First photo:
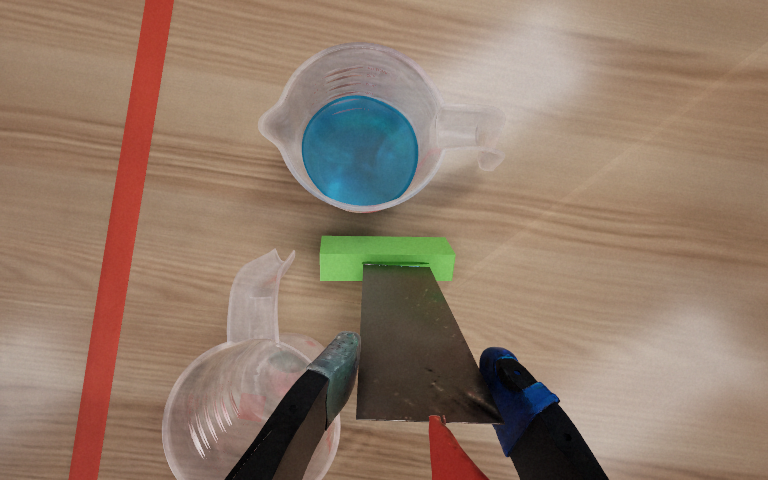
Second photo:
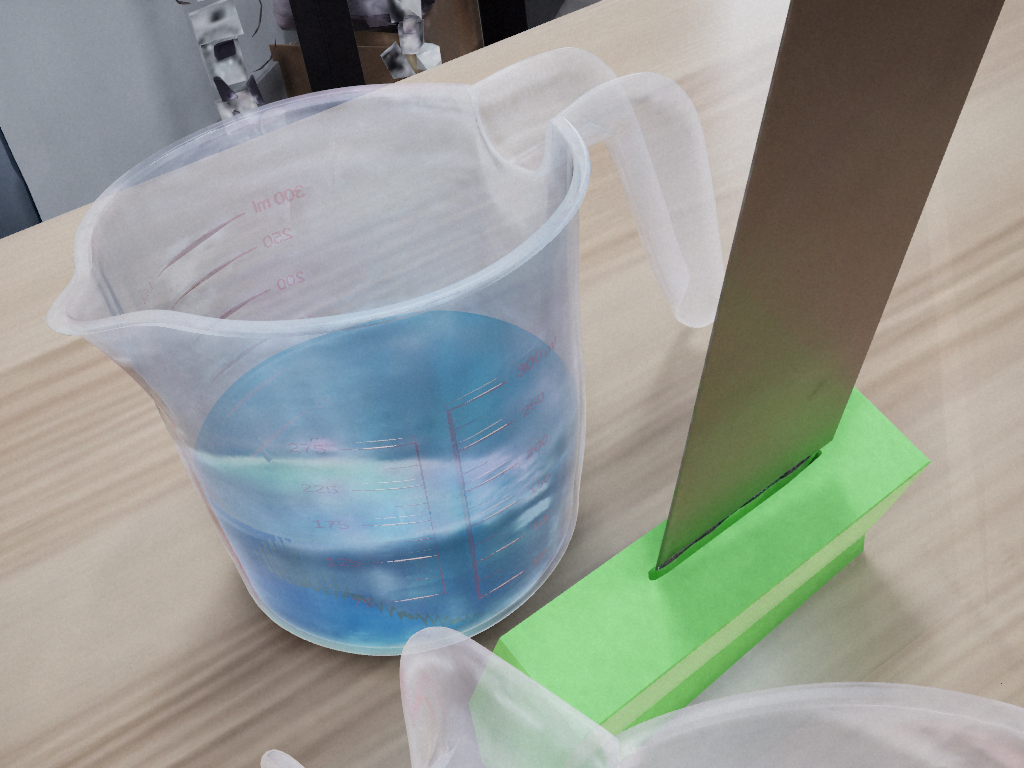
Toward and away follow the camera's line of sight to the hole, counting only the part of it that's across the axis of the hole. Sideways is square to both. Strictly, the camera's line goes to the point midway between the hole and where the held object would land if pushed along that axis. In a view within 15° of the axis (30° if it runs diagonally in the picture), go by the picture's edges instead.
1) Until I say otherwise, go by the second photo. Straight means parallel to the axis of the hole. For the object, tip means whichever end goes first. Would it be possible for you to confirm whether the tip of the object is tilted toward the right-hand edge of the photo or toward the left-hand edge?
It is tilted toward the right-hand edge.
